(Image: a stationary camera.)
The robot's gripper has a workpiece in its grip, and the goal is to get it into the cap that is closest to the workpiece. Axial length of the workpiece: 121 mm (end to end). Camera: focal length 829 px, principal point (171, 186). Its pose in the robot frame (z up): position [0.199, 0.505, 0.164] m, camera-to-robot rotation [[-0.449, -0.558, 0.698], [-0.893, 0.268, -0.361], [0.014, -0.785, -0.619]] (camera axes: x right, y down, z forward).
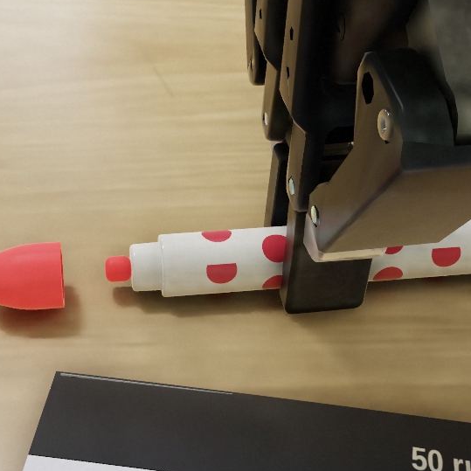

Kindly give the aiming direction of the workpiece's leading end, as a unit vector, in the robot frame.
[0.35, 0.94, -0.01]
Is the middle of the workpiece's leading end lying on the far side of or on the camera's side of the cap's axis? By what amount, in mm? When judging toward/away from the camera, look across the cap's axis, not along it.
Unclear from this view: somewhere between 20.0 mm to the camera's side and 10.0 mm to the far side. A closer look or another angle would help.
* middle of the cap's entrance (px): (62, 274)
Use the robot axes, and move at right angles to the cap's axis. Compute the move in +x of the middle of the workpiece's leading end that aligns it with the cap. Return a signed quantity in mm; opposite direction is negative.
-2.3
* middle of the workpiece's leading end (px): (105, 269)
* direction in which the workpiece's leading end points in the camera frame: [-0.99, 0.06, -0.09]
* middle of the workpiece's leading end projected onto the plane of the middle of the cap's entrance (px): (62, 272)
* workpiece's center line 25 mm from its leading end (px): (197, 263)
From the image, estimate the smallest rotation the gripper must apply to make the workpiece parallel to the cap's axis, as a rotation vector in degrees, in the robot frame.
[0, 0, 0]
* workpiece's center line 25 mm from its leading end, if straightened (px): (197, 263)
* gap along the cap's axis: 11.4 mm
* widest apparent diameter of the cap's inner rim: 50 px
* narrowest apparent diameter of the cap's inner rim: 2 px
